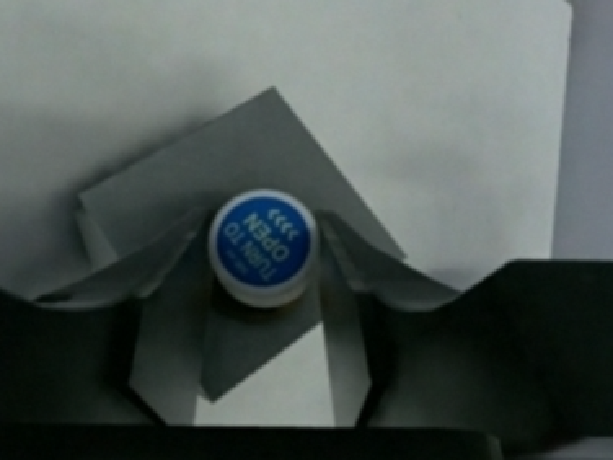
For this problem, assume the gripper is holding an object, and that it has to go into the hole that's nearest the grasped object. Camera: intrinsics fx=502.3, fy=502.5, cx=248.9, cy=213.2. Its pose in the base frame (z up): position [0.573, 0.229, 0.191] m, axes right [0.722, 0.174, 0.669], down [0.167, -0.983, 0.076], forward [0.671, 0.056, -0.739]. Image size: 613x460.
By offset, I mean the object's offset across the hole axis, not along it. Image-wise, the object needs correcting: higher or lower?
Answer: Higher
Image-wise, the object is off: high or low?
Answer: Low
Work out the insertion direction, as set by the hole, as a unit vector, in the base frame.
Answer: [0.60, -0.28, -0.75]
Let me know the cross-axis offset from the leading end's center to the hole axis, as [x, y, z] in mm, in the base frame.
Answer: [-0.9, 2.0, -1.5]
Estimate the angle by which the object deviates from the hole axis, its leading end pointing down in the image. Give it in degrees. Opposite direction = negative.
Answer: 1
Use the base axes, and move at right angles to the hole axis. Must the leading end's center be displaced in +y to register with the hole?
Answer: Yes
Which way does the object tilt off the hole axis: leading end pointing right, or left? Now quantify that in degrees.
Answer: Right, 11°
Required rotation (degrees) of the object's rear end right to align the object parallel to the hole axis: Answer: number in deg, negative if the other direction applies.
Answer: 11
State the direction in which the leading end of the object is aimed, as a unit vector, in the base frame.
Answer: [0.74, -0.26, -0.62]
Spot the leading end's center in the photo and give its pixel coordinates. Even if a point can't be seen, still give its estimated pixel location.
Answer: [265, 255]
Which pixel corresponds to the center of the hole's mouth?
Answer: [253, 262]
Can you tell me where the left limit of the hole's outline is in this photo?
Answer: [202, 260]
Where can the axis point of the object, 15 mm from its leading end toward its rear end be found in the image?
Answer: [263, 241]
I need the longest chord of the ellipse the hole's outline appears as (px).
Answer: 102 px
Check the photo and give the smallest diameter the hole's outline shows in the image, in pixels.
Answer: 98 px
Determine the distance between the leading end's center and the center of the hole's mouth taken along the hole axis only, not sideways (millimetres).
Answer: 18.6 mm
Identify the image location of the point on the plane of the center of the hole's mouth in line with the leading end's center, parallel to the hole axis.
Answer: [257, 269]
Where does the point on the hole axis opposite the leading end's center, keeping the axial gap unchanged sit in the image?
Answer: [261, 247]
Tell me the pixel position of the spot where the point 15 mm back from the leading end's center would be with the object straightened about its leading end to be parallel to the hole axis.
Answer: [274, 242]
